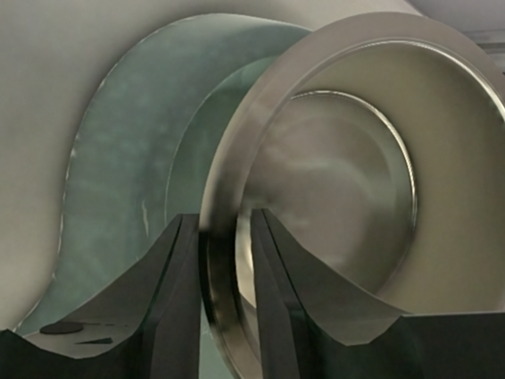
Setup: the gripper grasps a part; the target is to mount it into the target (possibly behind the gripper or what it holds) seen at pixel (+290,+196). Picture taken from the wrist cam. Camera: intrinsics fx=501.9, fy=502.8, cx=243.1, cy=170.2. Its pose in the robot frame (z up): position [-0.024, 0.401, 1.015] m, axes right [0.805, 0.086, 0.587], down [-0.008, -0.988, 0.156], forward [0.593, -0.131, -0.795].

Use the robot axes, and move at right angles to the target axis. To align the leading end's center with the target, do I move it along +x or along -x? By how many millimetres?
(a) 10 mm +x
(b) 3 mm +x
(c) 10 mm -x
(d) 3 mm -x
a
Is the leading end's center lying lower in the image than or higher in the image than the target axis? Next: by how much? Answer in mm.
Lower, 2 mm
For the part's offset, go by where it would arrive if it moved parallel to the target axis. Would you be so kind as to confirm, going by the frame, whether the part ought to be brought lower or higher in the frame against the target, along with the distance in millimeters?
Higher, 2 mm
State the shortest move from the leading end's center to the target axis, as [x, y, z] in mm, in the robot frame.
[9.7, -0.4, 0.0]
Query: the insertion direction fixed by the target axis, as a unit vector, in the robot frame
[0.00, 0.00, -1.00]
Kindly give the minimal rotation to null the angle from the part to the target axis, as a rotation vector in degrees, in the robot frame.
[5, 11, 0]
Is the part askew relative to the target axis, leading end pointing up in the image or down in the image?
Down
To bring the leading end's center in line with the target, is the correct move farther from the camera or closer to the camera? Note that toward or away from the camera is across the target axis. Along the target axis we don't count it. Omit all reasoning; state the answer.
Farther
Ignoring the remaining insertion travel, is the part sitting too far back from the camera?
No.
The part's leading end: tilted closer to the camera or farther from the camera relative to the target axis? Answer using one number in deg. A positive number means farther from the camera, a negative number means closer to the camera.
11.9
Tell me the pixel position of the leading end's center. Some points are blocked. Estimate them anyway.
[322, 211]
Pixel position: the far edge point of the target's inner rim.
[374, 222]
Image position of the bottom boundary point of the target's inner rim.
[249, 332]
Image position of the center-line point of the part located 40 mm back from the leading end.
[395, 230]
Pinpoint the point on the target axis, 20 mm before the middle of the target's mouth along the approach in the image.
[322, 206]
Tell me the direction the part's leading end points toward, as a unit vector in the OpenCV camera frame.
[-0.43, -0.07, 0.90]
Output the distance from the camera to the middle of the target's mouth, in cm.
22.5 cm
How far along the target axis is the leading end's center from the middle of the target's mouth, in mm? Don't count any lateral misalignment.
30 mm
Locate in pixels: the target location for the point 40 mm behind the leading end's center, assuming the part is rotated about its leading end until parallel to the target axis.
[411, 239]
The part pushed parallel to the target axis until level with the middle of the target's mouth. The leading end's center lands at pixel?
[274, 196]
